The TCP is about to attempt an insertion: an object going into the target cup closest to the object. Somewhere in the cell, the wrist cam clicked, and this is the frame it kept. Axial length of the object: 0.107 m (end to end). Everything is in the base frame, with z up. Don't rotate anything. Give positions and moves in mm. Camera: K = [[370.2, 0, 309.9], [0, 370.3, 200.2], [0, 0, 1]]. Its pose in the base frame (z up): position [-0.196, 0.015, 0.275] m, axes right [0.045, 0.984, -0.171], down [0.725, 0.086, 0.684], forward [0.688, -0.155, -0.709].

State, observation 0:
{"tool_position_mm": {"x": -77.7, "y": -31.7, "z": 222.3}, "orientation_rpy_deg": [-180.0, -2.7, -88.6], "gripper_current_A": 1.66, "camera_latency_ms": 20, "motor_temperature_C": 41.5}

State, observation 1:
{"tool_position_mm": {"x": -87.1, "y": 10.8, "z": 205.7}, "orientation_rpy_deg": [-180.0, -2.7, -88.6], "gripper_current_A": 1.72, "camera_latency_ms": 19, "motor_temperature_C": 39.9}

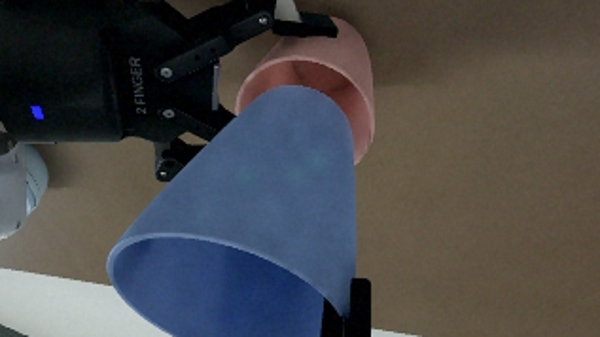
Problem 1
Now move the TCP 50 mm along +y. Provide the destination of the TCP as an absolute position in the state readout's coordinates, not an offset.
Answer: {"x": -87.1, "y": 60.8, "z": 205.7}
